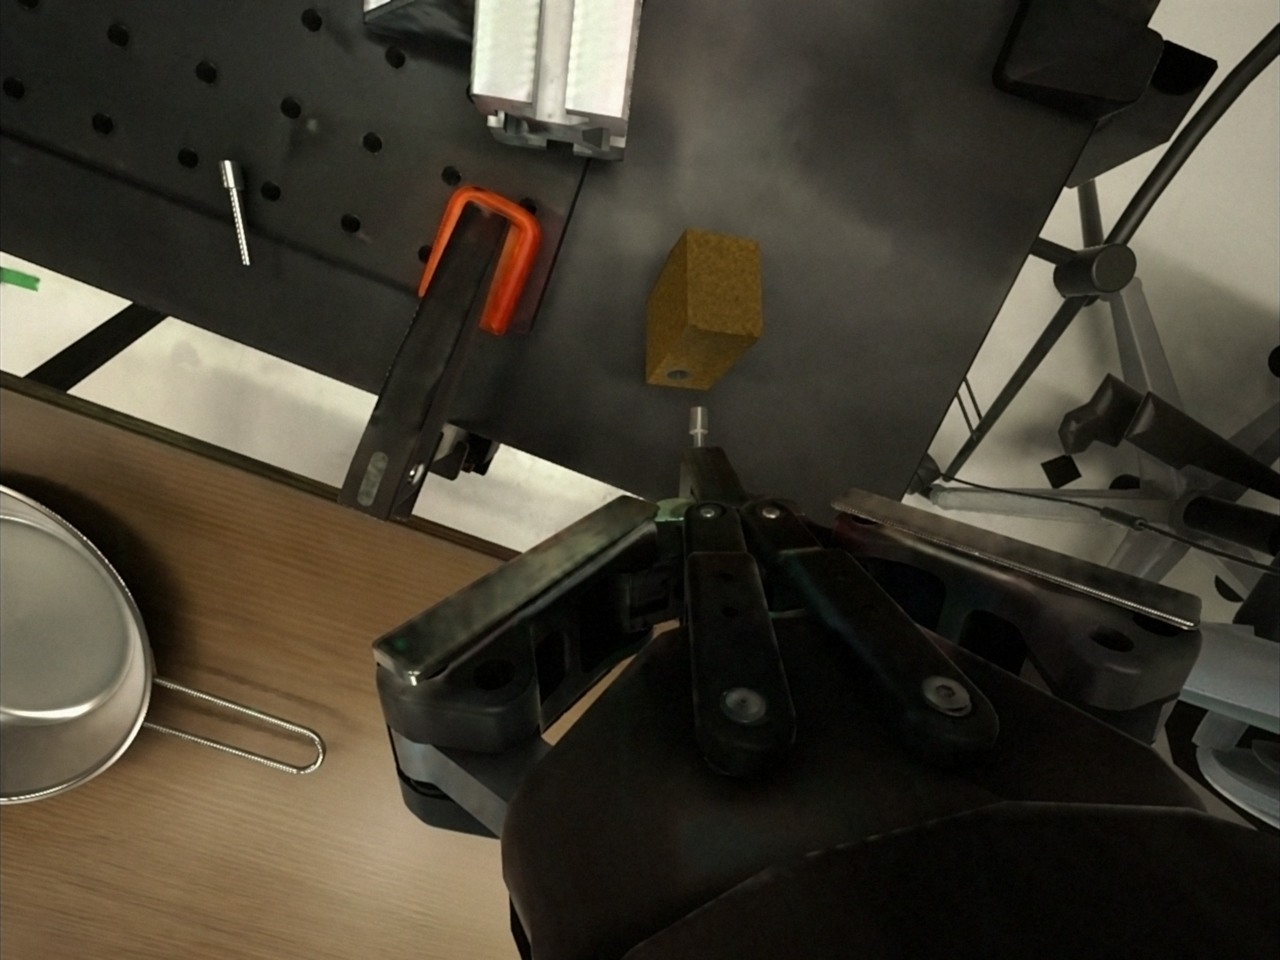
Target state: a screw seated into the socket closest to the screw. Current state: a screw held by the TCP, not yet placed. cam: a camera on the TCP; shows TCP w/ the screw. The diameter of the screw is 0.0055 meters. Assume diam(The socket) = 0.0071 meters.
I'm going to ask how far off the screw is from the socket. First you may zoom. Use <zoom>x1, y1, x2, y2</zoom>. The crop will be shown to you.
<zoom>600, 340, 740, 480</zoom>
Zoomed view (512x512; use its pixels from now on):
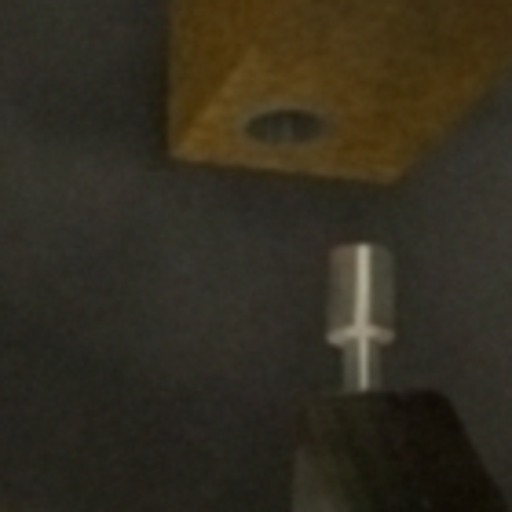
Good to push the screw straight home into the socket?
No. Shift the screw 6.0 mm left and 2.5 mm away from the camera. Then slide it straight in.
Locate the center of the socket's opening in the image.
[286, 127]
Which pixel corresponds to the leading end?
[359, 253]
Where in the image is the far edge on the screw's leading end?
[358, 265]
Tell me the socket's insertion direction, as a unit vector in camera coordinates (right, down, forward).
[0.01, -0.97, 0.23]
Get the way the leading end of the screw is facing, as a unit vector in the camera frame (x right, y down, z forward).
[0.00, -0.97, 0.22]
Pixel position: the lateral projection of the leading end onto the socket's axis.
[287, 265]
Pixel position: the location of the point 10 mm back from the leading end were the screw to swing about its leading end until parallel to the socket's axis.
[360, 369]
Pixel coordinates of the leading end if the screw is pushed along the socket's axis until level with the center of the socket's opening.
[357, 113]
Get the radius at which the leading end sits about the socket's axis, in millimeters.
6.5 mm
